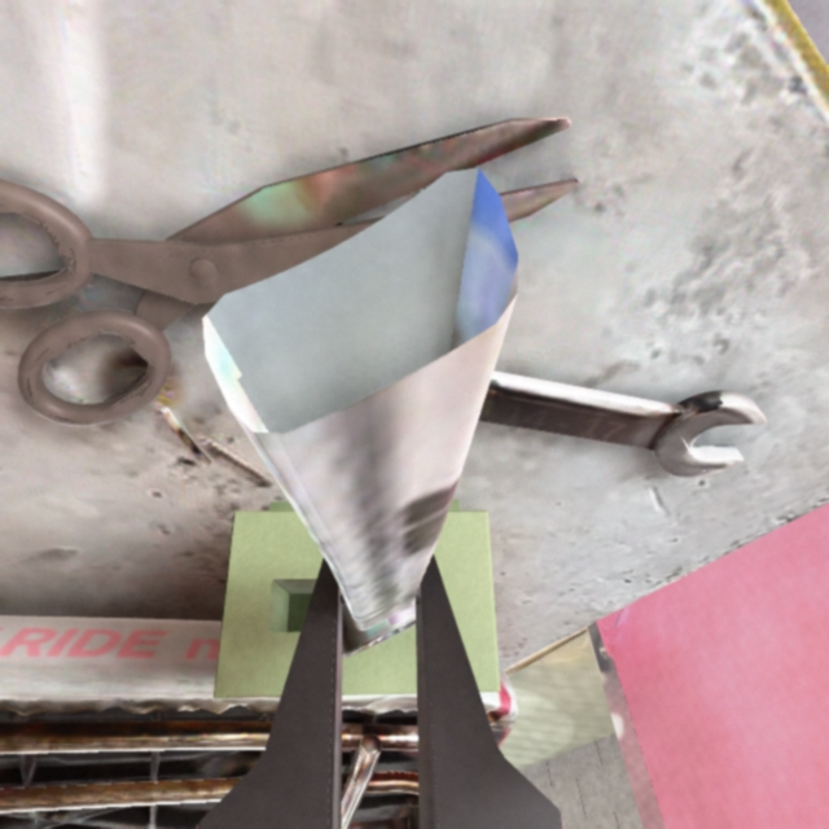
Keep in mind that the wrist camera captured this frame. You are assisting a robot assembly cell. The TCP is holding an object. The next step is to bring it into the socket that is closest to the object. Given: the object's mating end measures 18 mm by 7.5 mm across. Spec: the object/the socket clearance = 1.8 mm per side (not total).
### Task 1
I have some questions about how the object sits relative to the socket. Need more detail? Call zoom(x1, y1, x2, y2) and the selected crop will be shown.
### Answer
zoom(170, 370, 550, 750)
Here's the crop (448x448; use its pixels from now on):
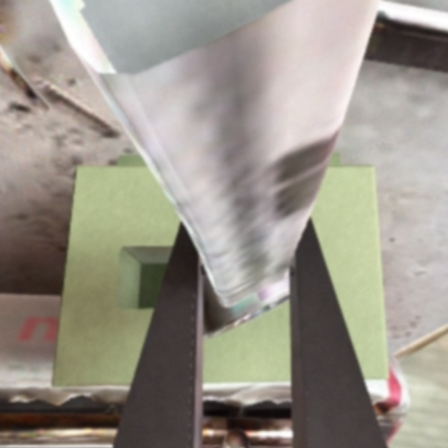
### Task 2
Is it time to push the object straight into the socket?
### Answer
Not yet. Roll the object 25° clockwise, as seen from its tail end. Shift the object 13.7 mm left and 4.1 mm up in the image. Then guide it straight in.
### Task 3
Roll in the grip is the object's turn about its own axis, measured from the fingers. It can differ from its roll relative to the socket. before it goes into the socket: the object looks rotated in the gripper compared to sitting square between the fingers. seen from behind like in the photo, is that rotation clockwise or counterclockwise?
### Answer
counterclockwise
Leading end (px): (250, 292)
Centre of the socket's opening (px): (176, 276)
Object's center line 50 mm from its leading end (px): (241, 242)
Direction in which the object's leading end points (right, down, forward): [-0.03, 0.42, 0.91]
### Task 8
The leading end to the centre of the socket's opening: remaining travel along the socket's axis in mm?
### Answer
Unclear from nearly end-on: about 16 to 30 mm. A look from the side would settle it.
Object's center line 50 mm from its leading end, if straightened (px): (258, 252)
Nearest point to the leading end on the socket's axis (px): (165, 264)
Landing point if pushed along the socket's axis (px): (249, 300)
